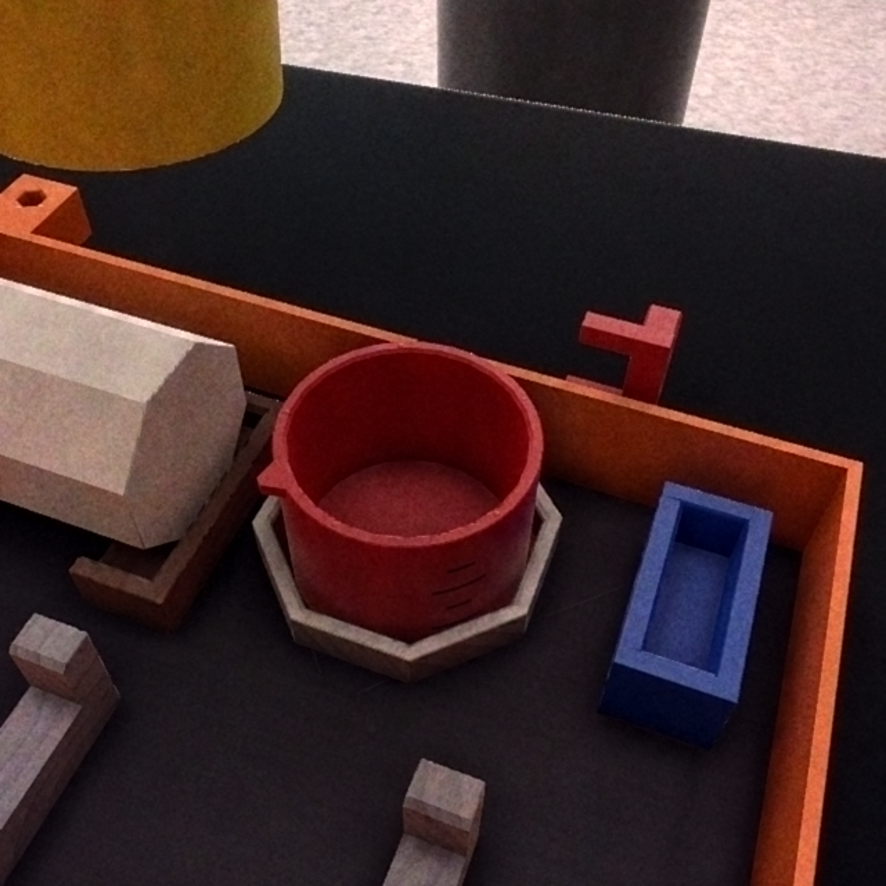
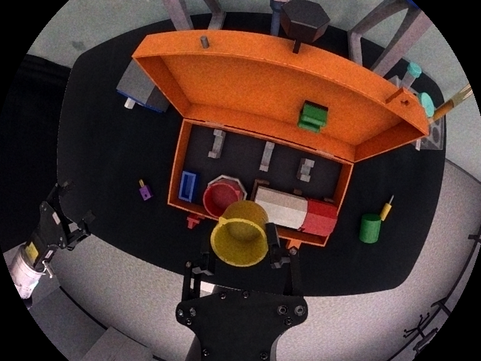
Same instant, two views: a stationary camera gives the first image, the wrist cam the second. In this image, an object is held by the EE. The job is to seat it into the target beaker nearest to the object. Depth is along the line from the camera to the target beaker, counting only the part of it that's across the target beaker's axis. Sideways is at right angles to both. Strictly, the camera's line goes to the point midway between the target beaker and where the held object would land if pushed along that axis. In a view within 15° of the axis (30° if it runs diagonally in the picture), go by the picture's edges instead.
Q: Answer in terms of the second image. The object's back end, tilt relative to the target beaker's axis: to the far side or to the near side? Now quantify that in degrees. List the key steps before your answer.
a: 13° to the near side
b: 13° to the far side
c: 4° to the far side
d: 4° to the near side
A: If it were straight, the object would be seen about 23° from end-on
It's seen about 27° from end-on
Its back end leans 27 - 23 = 4° to the far side, so its leading end points to the near side
Answer: c

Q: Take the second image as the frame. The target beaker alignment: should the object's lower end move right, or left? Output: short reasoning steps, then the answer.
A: Leading end at [245, 221], target beaker at [220, 201]
Gap along the axis ≈ 72.9 mm
Pushed straight in, it lands at [250, 202]
Its miss has a component of 26.4 px right
Scale that way ≈ 0.69 px/mm
Offset = 26.4 / 0.69 = 38.3 mm
Answer: Left
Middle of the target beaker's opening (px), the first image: [408, 434]
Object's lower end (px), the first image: [124, 91]
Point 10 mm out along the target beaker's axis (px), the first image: [408, 401]
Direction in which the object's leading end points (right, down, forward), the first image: [-0.06, 0.70, 0.72]
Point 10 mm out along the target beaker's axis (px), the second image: [219, 203]
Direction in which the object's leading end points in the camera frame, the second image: [0.15, -0.22, 0.96]
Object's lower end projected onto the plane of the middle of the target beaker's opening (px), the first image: [204, 412]

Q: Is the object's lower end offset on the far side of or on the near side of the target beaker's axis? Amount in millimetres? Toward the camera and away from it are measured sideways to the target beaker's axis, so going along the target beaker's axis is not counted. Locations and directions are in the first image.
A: Far side, 13.5 mm

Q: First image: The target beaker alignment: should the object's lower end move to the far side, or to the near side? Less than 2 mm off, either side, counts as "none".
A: Near side

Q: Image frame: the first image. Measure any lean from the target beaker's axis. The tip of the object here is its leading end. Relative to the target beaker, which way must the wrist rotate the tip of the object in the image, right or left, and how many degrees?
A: Right, 3 degrees
